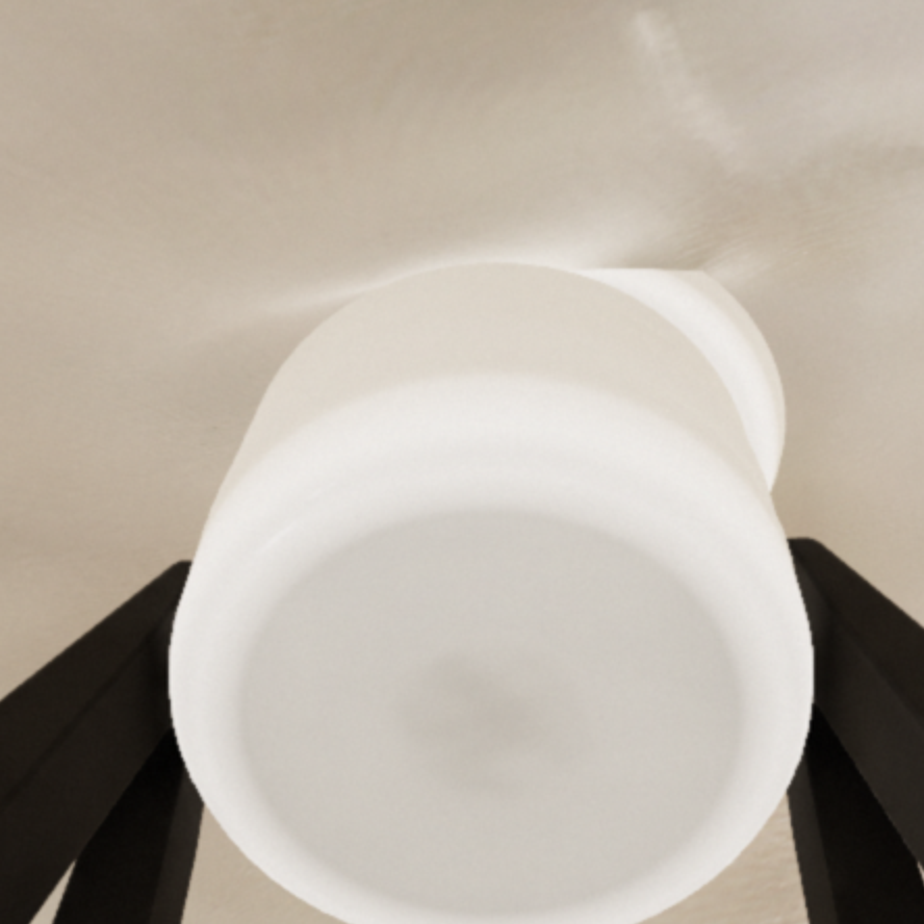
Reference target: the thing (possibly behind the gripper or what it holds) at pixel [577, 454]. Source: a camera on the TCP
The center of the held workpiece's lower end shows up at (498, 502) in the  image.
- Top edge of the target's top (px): (579, 279)
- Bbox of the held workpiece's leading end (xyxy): [243, 263, 752, 707]
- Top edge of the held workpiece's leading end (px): (496, 262)
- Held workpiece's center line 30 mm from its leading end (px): (492, 690)
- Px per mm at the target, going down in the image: 6.7
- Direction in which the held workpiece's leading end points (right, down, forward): [0.00, -0.37, 0.93]
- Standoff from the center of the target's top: 40 mm
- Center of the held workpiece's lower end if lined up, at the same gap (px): (488, 591)
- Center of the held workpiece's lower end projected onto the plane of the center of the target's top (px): (587, 383)
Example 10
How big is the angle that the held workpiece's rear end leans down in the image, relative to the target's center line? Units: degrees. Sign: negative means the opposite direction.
6
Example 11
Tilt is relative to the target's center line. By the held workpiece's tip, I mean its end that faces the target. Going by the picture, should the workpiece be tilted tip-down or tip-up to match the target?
tip-down
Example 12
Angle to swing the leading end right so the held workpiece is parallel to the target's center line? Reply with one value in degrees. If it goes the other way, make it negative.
16
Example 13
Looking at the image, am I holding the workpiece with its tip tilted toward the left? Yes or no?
Yes
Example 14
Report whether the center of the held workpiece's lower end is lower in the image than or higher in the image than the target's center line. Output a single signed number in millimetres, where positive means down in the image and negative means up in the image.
-11
